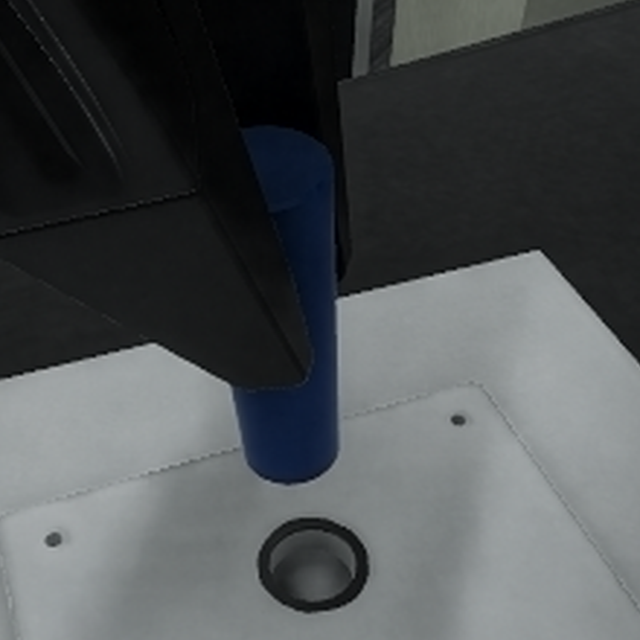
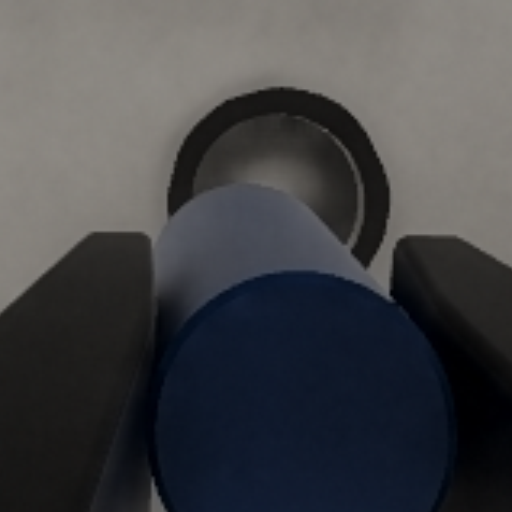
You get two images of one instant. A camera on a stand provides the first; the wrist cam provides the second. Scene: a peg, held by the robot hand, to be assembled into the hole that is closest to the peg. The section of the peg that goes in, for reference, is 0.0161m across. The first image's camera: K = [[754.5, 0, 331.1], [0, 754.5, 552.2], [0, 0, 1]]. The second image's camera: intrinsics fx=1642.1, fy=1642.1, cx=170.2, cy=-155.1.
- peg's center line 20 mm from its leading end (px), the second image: x=262, y=328
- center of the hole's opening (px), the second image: x=278, y=201
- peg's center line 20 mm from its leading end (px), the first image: x=281, y=361
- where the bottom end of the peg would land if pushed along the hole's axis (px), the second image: x=239, y=256
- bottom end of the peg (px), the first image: x=291, y=448
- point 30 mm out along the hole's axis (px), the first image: x=316, y=466
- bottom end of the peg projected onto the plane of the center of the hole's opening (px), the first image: x=292, y=541
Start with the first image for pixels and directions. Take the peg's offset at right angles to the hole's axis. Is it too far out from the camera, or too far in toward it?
Too far out from the camera, 5 mm.
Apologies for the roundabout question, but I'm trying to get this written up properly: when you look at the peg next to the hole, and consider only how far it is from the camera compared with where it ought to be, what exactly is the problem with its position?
It's too far from the camera
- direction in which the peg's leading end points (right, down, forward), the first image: [0.03, 0.51, 0.86]
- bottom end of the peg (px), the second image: x=244, y=283
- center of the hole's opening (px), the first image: x=312, y=563
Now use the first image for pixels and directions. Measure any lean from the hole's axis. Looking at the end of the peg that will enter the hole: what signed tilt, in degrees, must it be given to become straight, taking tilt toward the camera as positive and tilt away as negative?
2°
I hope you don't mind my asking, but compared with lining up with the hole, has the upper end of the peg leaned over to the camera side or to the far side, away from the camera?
Camera side
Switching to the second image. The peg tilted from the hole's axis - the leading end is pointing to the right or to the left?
left
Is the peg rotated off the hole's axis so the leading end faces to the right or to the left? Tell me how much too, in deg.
2° left
